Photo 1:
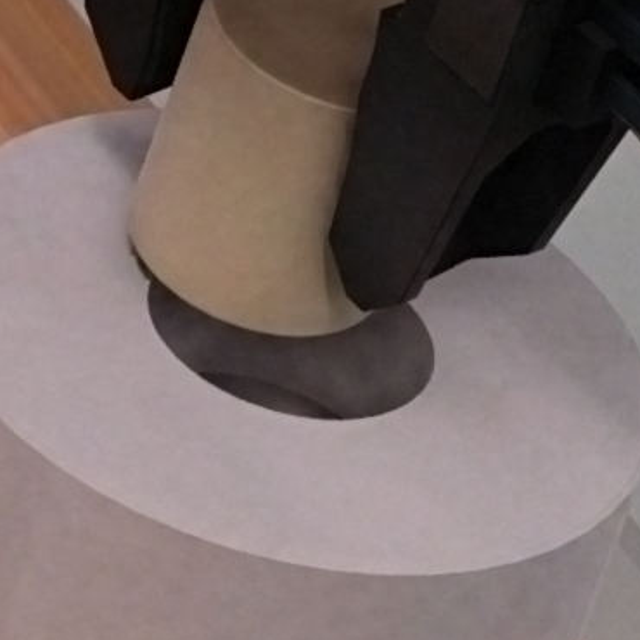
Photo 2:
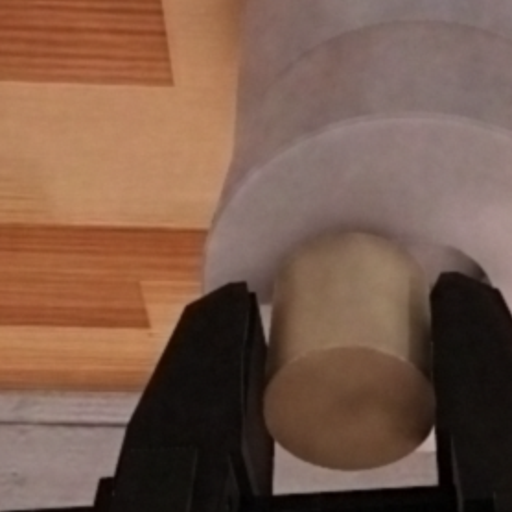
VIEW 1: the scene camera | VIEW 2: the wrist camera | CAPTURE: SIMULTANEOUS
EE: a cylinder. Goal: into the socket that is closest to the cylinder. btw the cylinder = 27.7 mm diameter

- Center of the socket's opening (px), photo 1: (291, 327)
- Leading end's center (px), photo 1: (255, 249)
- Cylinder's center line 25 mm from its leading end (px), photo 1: (328, 61)
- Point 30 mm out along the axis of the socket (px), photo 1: (367, 87)
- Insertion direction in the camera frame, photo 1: [-0.21, 0.76, 0.61]
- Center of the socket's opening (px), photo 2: (412, 306)
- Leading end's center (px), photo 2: (351, 295)
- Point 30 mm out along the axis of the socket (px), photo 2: (405, 425)
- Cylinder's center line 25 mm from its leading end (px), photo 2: (350, 392)
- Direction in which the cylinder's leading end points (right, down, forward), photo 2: [0.00, -0.67, 0.74]
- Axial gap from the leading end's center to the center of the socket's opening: 1.4 mm
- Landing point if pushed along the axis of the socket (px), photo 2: (352, 290)
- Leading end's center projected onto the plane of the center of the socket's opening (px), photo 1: (252, 260)
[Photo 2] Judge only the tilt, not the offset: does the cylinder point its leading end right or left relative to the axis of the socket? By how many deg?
Left, 3.8°
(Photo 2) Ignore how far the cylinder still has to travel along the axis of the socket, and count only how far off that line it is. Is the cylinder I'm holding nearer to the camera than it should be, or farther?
It's nearer than it should be.
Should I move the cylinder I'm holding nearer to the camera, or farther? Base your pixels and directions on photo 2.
I should move it farther.
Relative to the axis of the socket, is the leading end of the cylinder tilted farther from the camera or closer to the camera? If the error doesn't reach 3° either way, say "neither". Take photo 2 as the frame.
neither
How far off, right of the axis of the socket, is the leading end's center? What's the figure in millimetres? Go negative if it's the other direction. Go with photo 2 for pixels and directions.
-10.9
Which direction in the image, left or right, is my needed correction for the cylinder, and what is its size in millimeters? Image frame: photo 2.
Right, 10.9 mm
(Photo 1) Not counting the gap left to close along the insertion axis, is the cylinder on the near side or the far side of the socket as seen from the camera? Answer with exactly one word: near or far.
far
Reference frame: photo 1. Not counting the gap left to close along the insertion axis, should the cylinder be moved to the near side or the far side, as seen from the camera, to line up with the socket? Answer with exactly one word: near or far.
near
